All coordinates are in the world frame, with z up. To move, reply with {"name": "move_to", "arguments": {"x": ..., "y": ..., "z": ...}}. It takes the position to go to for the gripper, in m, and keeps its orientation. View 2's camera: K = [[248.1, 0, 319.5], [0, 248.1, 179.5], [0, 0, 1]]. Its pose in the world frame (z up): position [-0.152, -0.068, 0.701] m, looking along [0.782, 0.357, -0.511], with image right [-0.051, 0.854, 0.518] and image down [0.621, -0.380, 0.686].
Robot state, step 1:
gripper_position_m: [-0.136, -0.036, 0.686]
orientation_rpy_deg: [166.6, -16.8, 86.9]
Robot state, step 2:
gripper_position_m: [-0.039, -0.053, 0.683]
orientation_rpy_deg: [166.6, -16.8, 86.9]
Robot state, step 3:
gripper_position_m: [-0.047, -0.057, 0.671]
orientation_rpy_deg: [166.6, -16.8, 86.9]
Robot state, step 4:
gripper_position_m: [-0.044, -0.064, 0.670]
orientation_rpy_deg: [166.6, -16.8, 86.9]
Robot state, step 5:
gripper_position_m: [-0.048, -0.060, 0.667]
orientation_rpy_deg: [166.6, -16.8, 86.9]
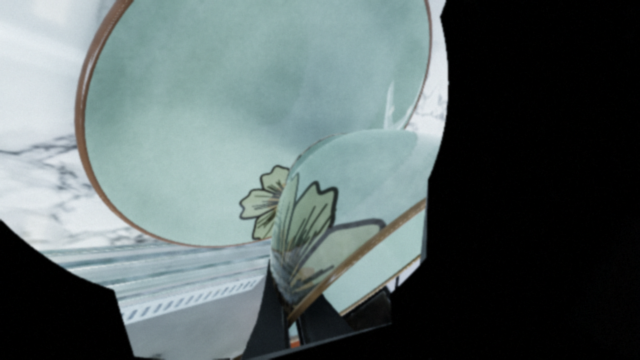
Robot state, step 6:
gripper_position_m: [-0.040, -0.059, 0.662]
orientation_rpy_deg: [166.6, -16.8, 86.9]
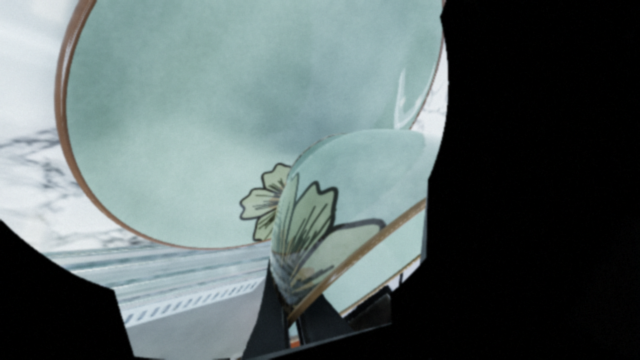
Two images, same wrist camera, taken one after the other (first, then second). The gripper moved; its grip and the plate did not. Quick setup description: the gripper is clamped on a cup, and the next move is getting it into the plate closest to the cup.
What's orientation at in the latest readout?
[166.6, -16.8, 86.9]
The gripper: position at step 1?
[-0.136, -0.036, 0.686]
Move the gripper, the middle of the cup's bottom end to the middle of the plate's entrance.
{"name": "move_to", "arguments": {"x": -0.051, "y": -0.063, "z": 0.649}}
